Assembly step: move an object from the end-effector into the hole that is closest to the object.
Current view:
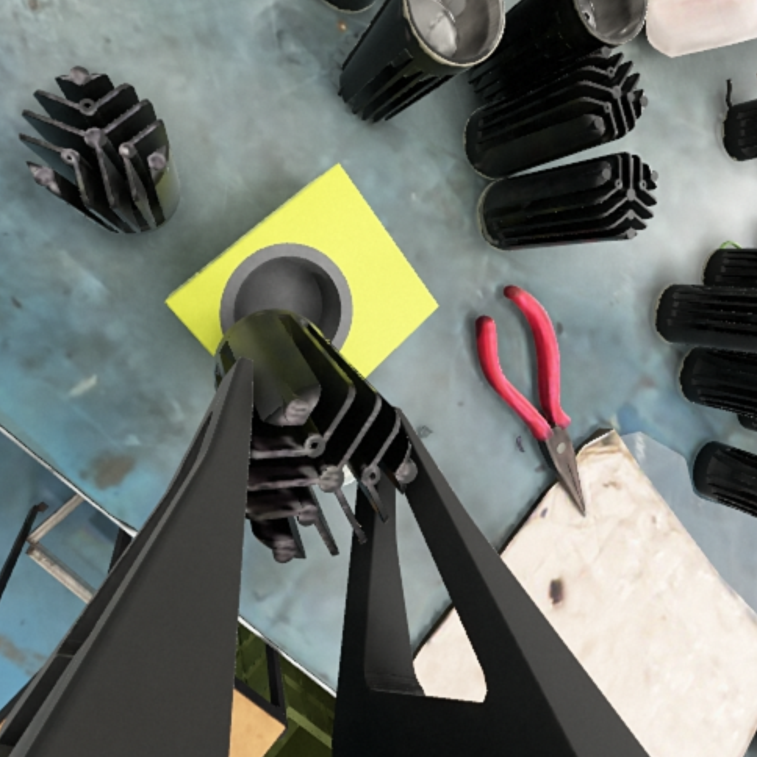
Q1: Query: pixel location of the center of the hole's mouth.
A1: (289, 311)
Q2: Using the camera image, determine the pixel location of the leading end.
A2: (272, 365)
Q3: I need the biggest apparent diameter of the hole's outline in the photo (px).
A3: 112
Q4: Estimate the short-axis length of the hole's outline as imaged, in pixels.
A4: 106
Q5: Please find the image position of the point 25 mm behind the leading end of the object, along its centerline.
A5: (284, 390)
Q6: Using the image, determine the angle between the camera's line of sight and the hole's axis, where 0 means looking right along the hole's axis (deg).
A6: 17
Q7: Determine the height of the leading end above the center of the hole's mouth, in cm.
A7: 0.89
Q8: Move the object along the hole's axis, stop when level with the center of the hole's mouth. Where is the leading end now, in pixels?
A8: (267, 360)
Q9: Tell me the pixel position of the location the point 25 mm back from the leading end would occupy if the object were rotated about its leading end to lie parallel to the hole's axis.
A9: (287, 383)
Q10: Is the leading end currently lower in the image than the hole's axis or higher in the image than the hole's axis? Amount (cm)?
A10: 2.16 cm lower
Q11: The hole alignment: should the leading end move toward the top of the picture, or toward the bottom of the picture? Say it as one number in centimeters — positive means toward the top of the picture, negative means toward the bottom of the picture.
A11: 2.16
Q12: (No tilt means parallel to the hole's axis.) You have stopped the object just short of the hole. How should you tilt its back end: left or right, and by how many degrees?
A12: Right, 2°
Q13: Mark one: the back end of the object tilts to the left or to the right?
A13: left
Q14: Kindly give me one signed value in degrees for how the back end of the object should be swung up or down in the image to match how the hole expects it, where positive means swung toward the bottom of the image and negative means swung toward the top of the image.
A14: -6°
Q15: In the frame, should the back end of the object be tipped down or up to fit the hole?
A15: up
